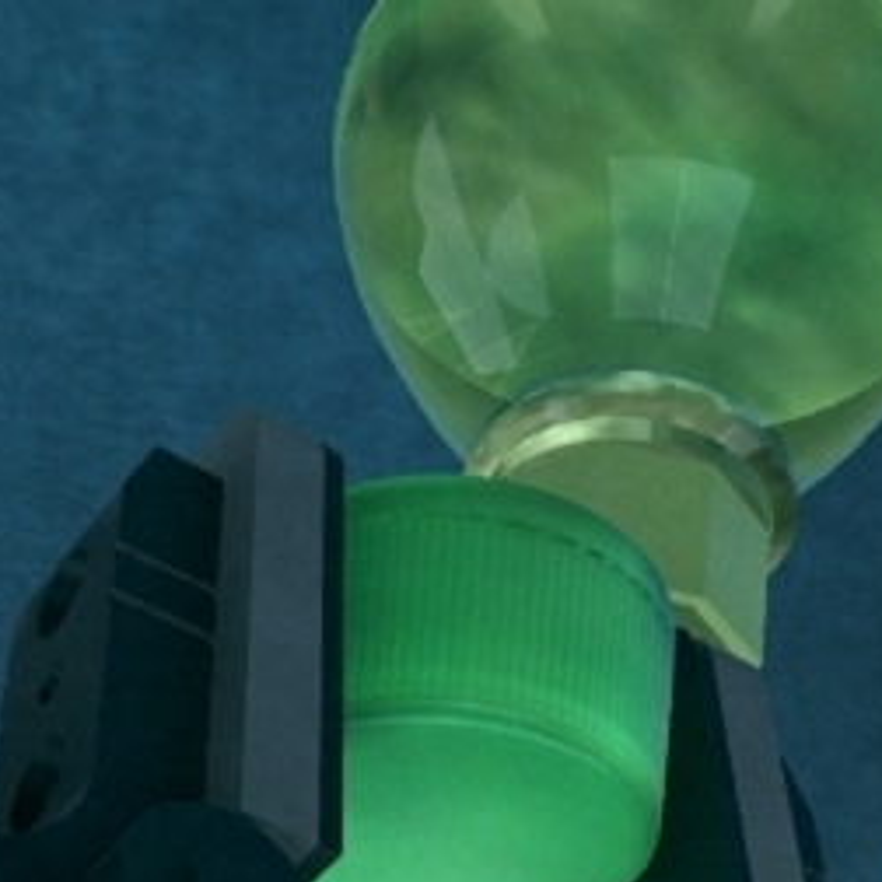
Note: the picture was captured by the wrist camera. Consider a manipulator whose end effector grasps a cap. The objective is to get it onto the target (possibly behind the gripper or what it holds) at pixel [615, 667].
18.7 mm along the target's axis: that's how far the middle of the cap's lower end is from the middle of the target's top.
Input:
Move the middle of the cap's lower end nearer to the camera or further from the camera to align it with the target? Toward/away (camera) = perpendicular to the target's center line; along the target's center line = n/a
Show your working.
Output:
Leading end at (454, 616), target at (615, 667)
Gap along the axis ≈ 18.7 mm
Pushed straight on, it lands at (485, 422)
Its miss has a component of 226.2 px nearer to the camera
Scale that way ≈ 8.05 px/mm
Offset = 226.2 / 8.05 = 28.1 mm
So: Further
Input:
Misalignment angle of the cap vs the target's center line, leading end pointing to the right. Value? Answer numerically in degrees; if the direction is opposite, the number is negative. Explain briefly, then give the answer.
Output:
Leading end at (454, 616)
10 mm back along its center line: (445, 733)
If it were straight, that would be at (436, 732)
The difference has a component of 9.0 px to the right
At about 14.77 px/mm, that's 9.0 / 14.77 = 0.6 mm
Its rear end leans asin(0.6 / 10) = 3° that way, so its leading end points to the left
So: -3
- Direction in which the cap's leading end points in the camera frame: [0.07, -0.81, 0.58]
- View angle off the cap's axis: 52°
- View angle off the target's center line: 53°
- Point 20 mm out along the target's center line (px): (594, 867)
